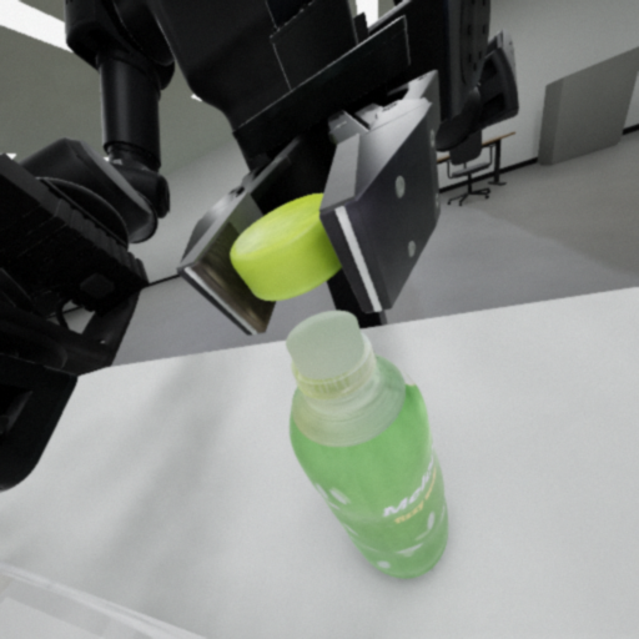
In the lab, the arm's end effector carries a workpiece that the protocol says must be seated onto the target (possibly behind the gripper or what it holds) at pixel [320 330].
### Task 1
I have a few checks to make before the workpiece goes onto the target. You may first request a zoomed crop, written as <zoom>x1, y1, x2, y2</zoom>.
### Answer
<zoom>210, 120, 450, 360</zoom>
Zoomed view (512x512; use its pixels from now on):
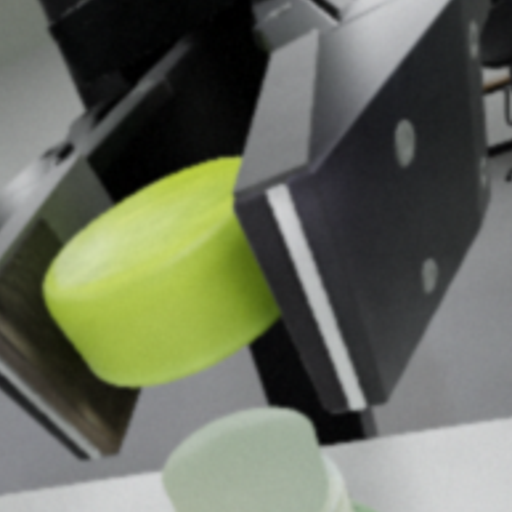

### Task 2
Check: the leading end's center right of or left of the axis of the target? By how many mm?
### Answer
right, 2.0 mm

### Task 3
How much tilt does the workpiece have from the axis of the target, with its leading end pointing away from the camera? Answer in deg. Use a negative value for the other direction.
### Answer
12

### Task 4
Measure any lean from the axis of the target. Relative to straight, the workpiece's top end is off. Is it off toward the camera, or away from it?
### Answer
toward

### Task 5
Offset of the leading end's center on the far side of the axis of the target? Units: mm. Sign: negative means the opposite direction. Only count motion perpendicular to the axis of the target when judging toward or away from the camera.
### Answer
-4.4

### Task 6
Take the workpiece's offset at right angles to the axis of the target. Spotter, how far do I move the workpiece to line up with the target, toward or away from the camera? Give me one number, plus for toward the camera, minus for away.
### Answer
-4.4 mm

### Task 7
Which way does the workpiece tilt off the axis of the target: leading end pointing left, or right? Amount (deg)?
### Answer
right, 7 degrees

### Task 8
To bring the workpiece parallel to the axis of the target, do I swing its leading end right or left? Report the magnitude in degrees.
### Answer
left, 7 degrees
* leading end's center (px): [193, 303]
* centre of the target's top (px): [236, 451]
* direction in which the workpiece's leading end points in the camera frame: [0.40, 0.66, 0.64]
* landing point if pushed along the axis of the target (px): [253, 460]
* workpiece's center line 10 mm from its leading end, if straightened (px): [163, 224]
